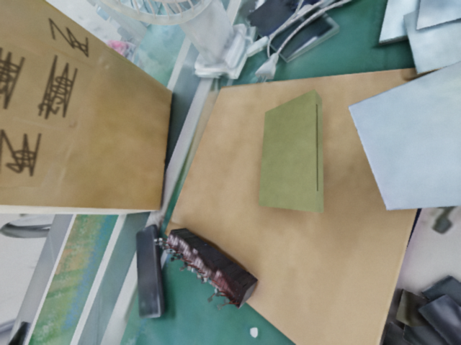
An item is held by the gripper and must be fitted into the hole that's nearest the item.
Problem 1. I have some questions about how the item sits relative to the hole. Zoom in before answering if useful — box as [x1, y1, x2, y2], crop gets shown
[271, 70, 461, 260]
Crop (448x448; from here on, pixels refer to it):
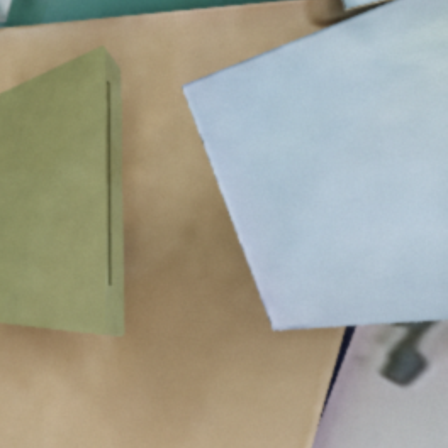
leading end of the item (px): (221, 193)
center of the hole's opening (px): (109, 177)
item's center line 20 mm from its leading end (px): (321, 169)
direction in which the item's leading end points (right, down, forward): [-0.78, 0.24, 0.58]
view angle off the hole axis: 72°
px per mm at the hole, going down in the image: 2.7
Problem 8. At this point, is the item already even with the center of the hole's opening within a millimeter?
no
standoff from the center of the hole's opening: 30.8 mm
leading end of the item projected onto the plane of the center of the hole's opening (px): (108, 209)
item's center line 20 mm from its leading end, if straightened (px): (327, 179)
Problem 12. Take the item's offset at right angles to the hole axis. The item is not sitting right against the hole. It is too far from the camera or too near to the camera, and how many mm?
Too near to the camera, by 5.1 mm.
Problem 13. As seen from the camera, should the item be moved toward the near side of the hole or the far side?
far
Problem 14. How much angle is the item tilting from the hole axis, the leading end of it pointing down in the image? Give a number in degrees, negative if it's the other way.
+7
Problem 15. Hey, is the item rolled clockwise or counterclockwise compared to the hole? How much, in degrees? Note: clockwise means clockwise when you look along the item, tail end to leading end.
1° counterclockwise
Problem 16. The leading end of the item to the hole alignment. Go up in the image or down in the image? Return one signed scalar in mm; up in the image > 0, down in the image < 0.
+11.4
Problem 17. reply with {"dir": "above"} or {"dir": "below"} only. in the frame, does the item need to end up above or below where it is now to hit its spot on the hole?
{"dir": "above"}
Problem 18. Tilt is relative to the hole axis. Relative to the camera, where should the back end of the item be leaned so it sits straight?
Toward the camera
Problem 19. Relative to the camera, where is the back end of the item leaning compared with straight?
Away from the camera
